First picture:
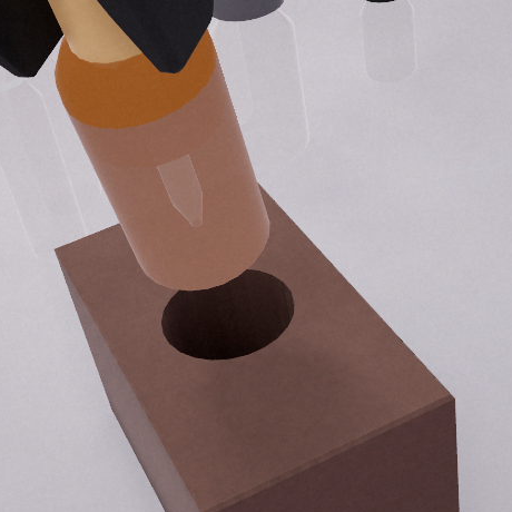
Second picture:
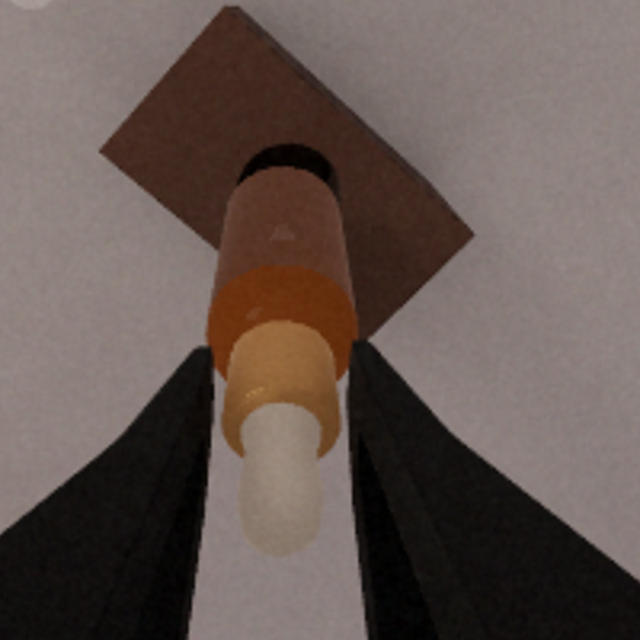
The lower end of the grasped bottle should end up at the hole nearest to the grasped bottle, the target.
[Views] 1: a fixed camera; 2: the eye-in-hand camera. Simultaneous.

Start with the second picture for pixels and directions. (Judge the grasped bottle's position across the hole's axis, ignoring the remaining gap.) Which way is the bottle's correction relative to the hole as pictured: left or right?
Right
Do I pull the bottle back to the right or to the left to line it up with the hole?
right
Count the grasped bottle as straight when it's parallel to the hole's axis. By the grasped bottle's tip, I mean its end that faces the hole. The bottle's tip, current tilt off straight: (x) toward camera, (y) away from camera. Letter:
x
